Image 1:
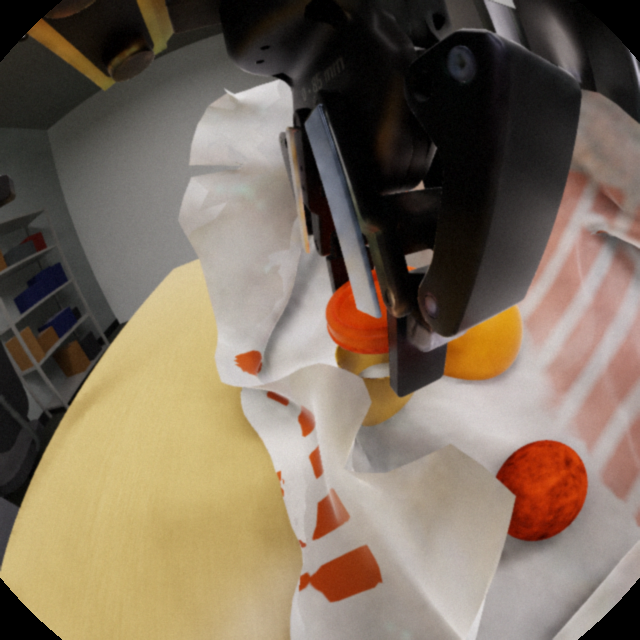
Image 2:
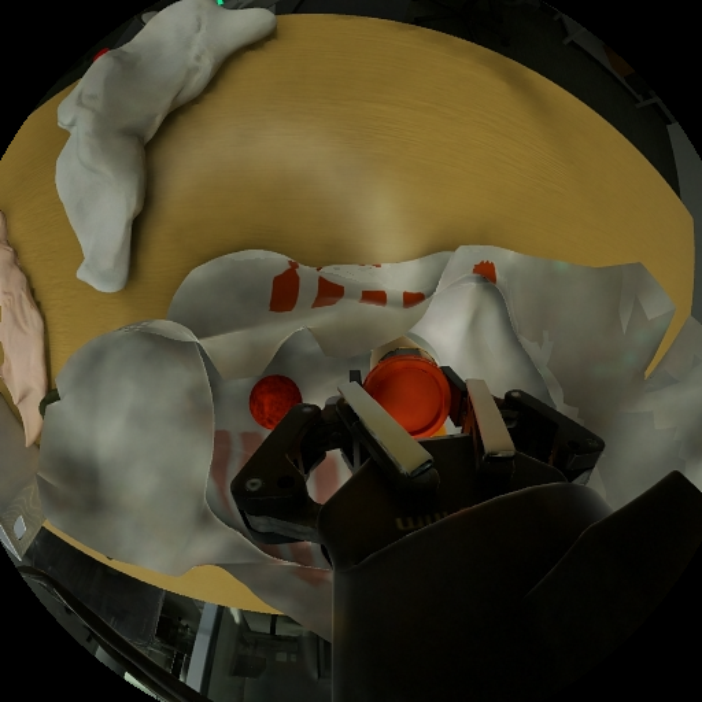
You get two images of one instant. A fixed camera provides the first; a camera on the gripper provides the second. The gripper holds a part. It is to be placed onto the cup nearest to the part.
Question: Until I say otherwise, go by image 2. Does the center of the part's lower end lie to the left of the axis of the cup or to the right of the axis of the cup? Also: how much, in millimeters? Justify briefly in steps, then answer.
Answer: Leading end at (405, 399), cup at (406, 380)
Gap along the axis ≈ 22.3 mm
Pushed straight on, it lands at (396, 384)
Its miss has a component of 9.8 px to the left
Scale that way ≈ 1.5 px/mm
Offset = 9.8 / 1.5 = 6.5 mm
So: 6.5 mm left

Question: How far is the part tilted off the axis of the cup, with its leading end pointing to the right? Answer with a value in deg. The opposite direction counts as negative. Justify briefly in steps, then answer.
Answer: Leading end at (405, 399)
10 mm back along its center line: (410, 405)
If it were straight, that would be at (410, 407)
The difference has a component of 0.6 px to the left
At about 1.79 px/mm, that's 0.6 / 1.79 = 0.3 mm
Its rear end leans asin(0.3 / 10) = 2° that way, so its leading end points to the right
So: 2

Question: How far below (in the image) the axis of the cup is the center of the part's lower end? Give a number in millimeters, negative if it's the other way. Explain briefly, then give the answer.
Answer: Leading end at (405, 399), cup at (406, 380)
Gap along the axis ≈ 22.3 mm
Pushed straight on, it lands at (396, 384)
Its miss has a component of 3.8 px toward the bottom of the picture
Scale that way ≈ 1.45 px/mm
Offset = 3.8 / 1.45 = 2.6 mm
So: 2.6

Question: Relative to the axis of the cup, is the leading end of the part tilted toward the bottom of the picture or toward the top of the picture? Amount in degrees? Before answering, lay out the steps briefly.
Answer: Leading end at (405, 399)
10 mm back along its center line: (410, 405)
If it were straight, that would be at (410, 407)
The difference has a component of 2.1 px toward the top of the picture
At about 1.67 px/mm, that's 2.1 / 1.67 = 1.3 mm
Its rear end leans asin(1.3 / 10) = 7° that way, so its leading end points toward the bottom of the picture
So: 7° down
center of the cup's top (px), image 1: (379, 346)
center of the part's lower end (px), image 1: (384, 310)
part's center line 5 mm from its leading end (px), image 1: (382, 300)
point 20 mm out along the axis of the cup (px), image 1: (373, 310)
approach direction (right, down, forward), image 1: [0.24, 0.84, 0.49]
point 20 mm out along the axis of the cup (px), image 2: (415, 393)
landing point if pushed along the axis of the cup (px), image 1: (390, 350)
